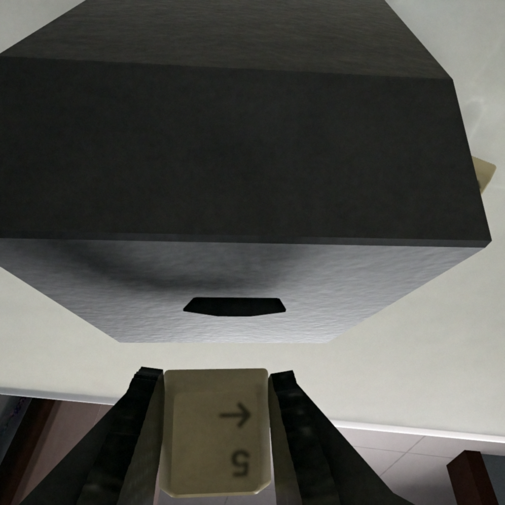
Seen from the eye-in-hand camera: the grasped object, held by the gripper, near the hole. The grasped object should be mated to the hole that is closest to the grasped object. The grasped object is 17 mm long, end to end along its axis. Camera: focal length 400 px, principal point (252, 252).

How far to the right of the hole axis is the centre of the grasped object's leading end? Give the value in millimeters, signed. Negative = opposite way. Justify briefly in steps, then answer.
Leading end at (216, 368), hole at (235, 307)
Gap along the axis ≈ 10.2 mm
Pushed straight in, it lands at (217, 305)
Its miss has a component of 17.6 px left
Scale that way ≈ 5.87 px/mm
Offset = 17.6 / 5.87 = 3.0 mm
Final answer: -3.0
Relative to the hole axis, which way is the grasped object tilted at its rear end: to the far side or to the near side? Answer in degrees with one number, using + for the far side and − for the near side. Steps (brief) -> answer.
Leading end at (216, 368)
10 mm back along its center line: (215, 436)
If it were straight, that would be at (214, 437)
The difference has a component of 0.2 px to the far side
At about 0.49 px/mm, that's 0.2 / 0.49 = 0.4 mm
Its rear end leans asin(0.4 / 10) = 2° that way, so its leading end points to the near side
Final answer: +2
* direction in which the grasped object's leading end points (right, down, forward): [-0.02, -0.95, 0.32]
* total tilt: 3°
